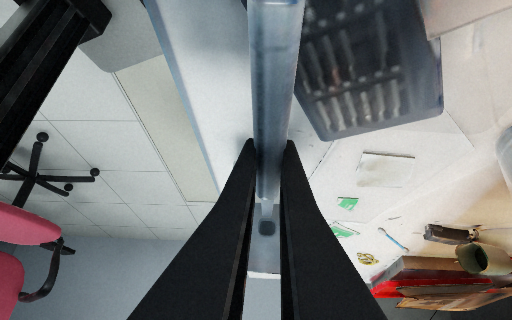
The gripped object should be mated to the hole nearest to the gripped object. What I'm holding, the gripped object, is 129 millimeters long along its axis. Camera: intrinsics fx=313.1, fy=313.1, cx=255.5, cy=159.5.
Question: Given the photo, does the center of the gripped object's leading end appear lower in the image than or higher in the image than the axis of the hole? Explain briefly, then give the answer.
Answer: Leading end at (267, 212), hole at (266, 226)
Gap along the axis ≈ 12.8 mm
Pushed straight in, it lands at (267, 216)
Its miss has a component of 10.6 px up in the image
Scale that way ≈ 1.76 px/mm
Offset = 10.6 / 1.76 = 6.0 mm
Answer: higher
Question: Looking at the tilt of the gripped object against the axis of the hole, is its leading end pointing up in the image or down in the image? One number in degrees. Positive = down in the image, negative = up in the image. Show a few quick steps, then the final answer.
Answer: Leading end at (267, 212)
50 mm back along its center line: (268, 172)
If it were straight, that would be at (265, 192)
The difference has a component of 20.8 px up in the image
At about 2.47 px/mm, that's 20.8 / 2.47 = 8.4 mm
Its tail end leans asin(8.4 / 50) = 10° that way, so its leading end points down in the image
Answer: 10
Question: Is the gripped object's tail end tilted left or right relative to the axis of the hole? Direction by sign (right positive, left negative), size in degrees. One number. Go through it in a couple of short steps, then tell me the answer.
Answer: Leading end at (267, 212)
50 mm back along its center line: (268, 172)
If it were straight, that would be at (265, 192)
The difference has a component of 3.5 px right
At about 2.54 px/mm, that's 3.5 / 2.54 = 1.4 mm
Its tail end leans asin(1.4 / 50) = 2° that way, so its leading end points left
Answer: 2
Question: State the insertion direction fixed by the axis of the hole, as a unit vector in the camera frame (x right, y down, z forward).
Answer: [0.04, 0.32, 0.95]
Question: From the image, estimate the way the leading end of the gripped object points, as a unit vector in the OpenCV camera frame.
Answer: [0.02, 0.47, 0.88]
